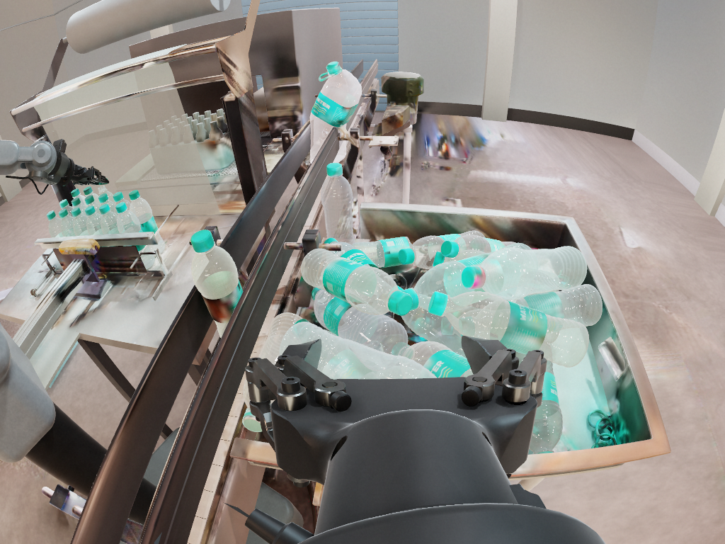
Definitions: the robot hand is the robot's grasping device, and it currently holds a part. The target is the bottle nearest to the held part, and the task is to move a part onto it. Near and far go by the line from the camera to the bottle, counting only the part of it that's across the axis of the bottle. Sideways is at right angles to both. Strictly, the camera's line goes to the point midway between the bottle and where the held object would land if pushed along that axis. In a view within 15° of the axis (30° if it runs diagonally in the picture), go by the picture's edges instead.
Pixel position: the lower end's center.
(103, 184)

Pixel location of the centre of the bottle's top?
(101, 187)

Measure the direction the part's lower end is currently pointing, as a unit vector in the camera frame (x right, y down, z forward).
[0.05, 0.98, 0.18]

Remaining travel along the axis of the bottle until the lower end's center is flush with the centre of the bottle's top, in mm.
Hard to tell from this far: about 0 to 27 mm. A closer look would settle it.

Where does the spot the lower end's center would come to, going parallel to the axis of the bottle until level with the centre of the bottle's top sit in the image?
(104, 186)

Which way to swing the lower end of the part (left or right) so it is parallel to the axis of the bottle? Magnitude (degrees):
Right, 20°

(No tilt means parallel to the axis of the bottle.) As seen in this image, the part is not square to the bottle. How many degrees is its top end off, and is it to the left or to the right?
20 degrees, to the right

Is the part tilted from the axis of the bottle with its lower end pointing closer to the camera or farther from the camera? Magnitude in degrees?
Closer, 24°

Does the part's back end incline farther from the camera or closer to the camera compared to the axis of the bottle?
Farther
